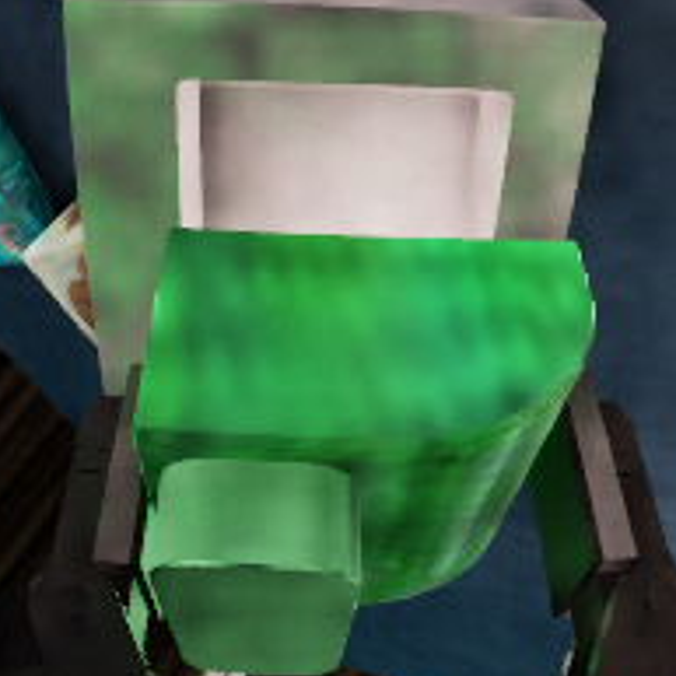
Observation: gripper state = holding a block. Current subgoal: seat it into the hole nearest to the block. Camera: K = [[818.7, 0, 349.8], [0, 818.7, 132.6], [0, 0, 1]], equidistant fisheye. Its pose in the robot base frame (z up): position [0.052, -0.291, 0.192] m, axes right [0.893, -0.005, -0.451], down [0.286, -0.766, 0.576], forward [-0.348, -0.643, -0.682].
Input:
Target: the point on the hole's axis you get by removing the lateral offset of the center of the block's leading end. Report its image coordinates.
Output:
(341, 345)

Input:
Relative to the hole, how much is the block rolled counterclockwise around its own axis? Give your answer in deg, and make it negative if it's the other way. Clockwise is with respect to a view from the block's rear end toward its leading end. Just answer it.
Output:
-1

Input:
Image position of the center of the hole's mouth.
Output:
(338, 244)

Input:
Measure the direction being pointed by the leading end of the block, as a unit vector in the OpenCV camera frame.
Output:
[-0.02, -0.63, 0.77]

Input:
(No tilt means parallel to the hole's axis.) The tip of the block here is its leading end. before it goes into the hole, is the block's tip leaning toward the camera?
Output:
yes

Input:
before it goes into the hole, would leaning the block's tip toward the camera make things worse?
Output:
yes

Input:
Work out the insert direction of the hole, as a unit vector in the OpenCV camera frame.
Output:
[-0.03, -0.41, 0.91]

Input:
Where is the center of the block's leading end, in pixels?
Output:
(359, 362)

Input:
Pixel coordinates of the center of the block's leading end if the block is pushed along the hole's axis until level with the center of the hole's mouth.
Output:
(353, 260)

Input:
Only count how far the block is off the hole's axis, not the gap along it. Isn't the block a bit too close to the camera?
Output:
No

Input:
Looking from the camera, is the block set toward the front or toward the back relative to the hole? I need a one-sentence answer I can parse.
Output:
It is set toward the back.

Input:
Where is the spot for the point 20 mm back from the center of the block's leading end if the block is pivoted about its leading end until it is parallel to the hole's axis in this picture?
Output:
(363, 443)

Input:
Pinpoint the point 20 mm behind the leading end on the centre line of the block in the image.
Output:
(361, 462)

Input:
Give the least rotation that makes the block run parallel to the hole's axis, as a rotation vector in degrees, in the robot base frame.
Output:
[-13, 1, 7]

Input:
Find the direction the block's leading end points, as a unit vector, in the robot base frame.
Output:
[-0.46, -0.01, -0.89]

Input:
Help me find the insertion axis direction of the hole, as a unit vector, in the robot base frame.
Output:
[-0.46, -0.27, -0.85]

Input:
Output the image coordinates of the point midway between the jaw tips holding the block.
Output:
(358, 410)

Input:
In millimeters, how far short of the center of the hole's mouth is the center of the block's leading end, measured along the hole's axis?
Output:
33.0 mm

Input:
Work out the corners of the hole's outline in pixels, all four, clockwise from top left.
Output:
(175, 77), (516, 91), (469, 375), (190, 367)

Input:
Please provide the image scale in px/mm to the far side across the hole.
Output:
4.1

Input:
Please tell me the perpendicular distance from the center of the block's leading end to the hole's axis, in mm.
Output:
5.0
